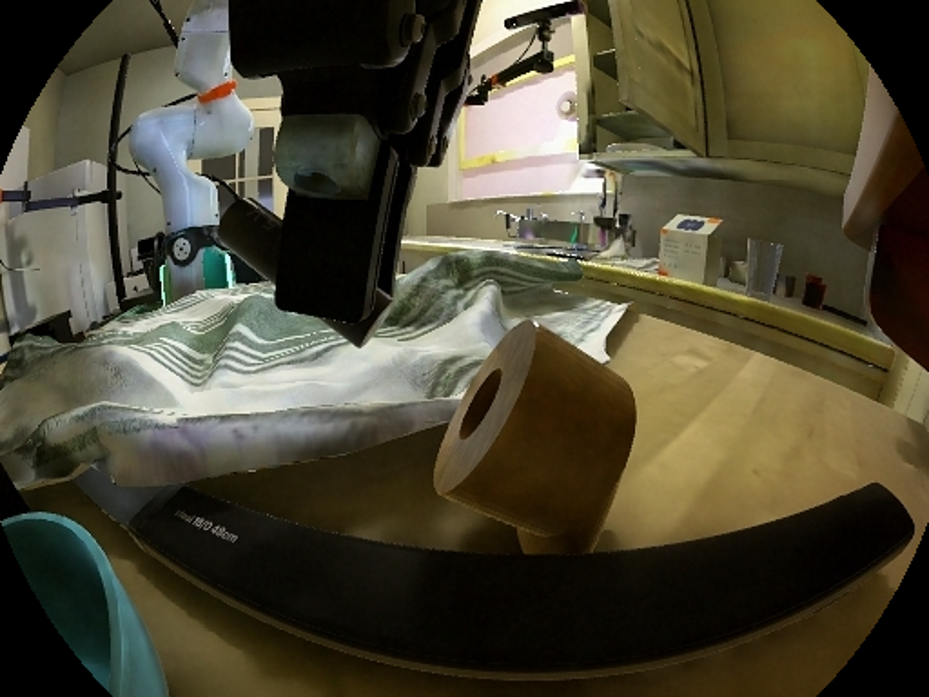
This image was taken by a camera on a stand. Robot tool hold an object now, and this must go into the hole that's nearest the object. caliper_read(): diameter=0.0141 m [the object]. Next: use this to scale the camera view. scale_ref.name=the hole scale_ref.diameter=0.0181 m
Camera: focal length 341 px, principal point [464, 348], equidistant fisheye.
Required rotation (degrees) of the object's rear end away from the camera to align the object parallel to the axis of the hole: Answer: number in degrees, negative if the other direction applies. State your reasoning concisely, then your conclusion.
If it were straight, the object would be seen about 97° from end-on
It's seen about 96° from end-on
Its rear end leans 97 - 96 = 1° nearer to the camera, so its leading end points further from the camera
=> 1

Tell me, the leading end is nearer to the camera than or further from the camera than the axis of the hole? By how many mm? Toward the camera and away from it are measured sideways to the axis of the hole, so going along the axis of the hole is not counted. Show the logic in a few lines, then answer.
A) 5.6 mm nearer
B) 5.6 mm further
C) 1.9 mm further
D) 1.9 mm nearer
Leading end at [379, 326], hole at [479, 403]
Gap along the axis ≈ 28.3 mm
Pushed straight in, it lands at [483, 385]
Its miss has a component of 5.5 px further from the camera
Scale that way ≈ 0.99 px/mm
Offset = 5.5 / 0.99 = 5.6 mm
=> B

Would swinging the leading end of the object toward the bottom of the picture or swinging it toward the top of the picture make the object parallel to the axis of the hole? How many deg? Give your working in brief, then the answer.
Leading end at [379, 326]
50 mm back along its center line: [235, 219]
If it were straight, that would be at [226, 235]
The difference has a component of 18.6 px toward the top of the picture
At about 3.79 px/mm, that's 18.6 / 3.79 = 4.9 mm
Its rear end leans asin(4.9 / 50) = 6° that way, so its leading end points toward the bottom of the picture
=> up, 6°

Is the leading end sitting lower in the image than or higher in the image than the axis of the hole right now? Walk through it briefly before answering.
Leading end at [379, 326], hole at [479, 403]
Gap along the axis ≈ 28.3 mm
Pushed straight in, it lands at [483, 385]
Its miss has a component of 18.3 px toward the top of the picture
Scale that way ≈ 4.33 px/mm
Offset = 18.3 / 4.33 = 4.2 mm
=> higher

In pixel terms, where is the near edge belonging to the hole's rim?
[488, 410]

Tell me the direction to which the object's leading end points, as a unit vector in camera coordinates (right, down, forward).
[0.81, 0.58, 0.13]

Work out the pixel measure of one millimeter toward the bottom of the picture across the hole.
4.5

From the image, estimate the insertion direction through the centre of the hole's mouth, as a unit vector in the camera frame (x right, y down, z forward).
[0.86, 0.49, 0.12]
